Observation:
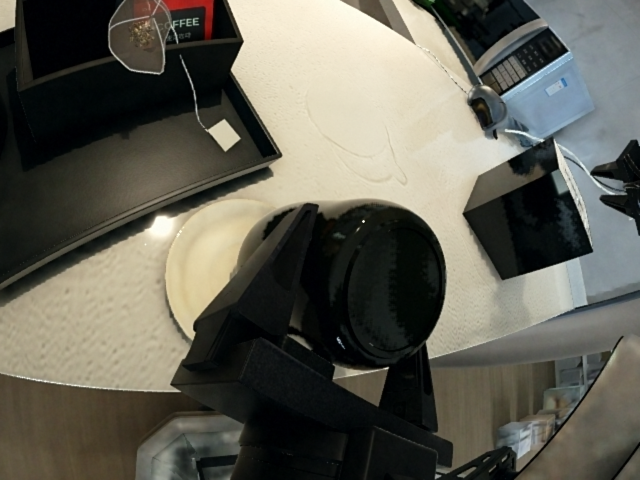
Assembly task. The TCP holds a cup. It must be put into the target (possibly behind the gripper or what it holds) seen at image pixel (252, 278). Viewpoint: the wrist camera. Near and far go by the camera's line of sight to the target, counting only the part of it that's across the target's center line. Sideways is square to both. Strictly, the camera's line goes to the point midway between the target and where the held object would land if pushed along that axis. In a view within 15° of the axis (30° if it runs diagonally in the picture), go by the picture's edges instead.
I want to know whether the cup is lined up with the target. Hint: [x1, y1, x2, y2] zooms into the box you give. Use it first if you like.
[70, 60, 460, 450]
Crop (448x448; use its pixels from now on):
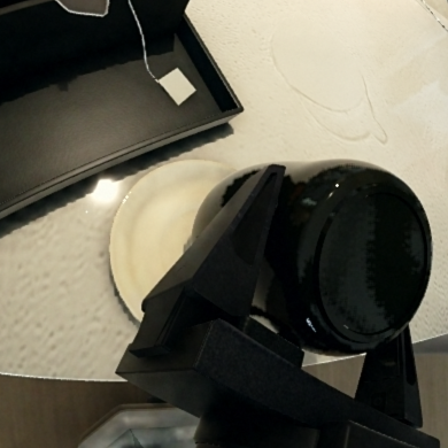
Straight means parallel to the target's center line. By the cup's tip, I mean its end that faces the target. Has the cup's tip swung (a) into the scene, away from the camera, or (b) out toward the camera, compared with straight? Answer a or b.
a
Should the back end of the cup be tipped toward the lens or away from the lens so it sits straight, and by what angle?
Away from the lens, 10°
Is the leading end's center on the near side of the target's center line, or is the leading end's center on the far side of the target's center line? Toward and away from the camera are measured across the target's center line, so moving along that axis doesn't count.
far side
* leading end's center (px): x=265, y=243
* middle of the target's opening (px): x=209, y=250
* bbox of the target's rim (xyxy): [115, 164, 288, 343]
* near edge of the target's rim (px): x=125, y=292
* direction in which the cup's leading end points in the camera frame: [-0.50, 0.00, 0.87]
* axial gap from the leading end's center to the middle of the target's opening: 17.9 mm
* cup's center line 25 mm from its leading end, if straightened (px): x=288, y=232
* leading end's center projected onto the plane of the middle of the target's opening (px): x=252, y=249
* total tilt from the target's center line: 18°
